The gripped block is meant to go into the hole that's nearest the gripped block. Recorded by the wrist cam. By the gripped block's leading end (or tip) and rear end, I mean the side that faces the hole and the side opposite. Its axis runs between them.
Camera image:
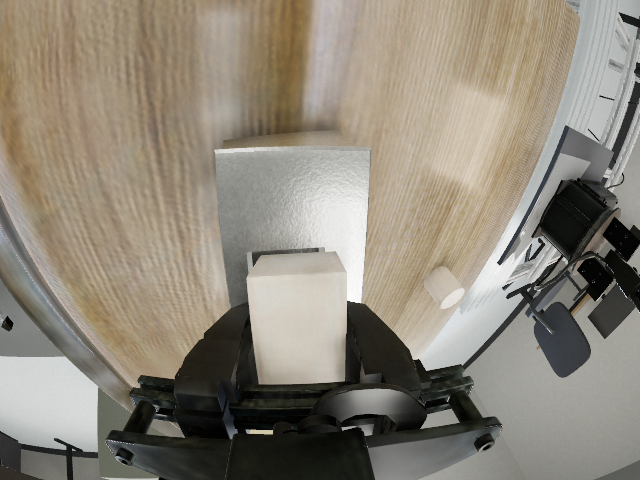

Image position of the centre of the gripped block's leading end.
(301, 324)
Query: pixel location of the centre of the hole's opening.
(288, 315)
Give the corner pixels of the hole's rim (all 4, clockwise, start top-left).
(246, 250), (324, 247), (322, 364), (261, 368)
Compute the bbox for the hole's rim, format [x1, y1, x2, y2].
[246, 247, 324, 368]
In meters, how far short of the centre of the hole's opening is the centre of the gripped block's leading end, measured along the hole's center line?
0.007 m
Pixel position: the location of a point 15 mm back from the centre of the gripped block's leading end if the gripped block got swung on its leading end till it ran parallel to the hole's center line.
(304, 348)
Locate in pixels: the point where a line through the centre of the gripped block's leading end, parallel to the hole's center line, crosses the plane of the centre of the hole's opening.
(299, 315)
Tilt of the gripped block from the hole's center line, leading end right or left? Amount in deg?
Right, 4°
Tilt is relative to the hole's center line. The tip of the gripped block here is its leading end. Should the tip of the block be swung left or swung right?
It should be swung left.
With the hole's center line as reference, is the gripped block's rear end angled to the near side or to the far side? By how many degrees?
Near side, 12°
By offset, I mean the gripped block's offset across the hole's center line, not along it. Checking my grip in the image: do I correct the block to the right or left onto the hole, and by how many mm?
Left, 5 mm
